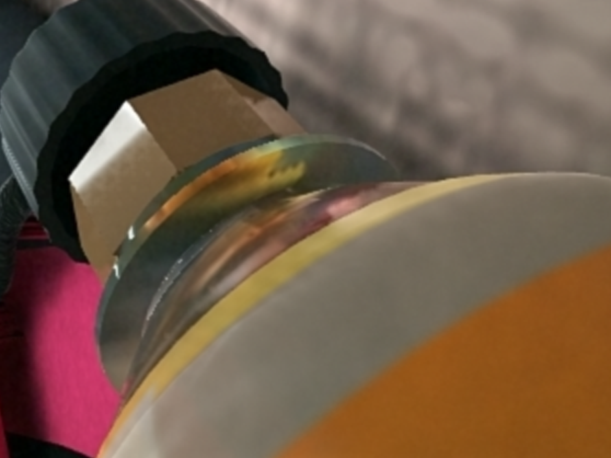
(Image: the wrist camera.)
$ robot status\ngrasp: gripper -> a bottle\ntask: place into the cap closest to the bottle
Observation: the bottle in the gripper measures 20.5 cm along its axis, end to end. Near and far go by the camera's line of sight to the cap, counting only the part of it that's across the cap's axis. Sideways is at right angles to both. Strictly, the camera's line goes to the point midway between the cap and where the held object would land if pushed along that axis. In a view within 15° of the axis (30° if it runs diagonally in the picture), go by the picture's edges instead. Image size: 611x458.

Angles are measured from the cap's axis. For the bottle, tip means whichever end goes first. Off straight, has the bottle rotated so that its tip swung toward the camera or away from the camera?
Toward the camera

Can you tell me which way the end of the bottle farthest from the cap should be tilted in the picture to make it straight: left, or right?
Right

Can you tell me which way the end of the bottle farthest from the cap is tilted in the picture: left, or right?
Left

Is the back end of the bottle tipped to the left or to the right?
left
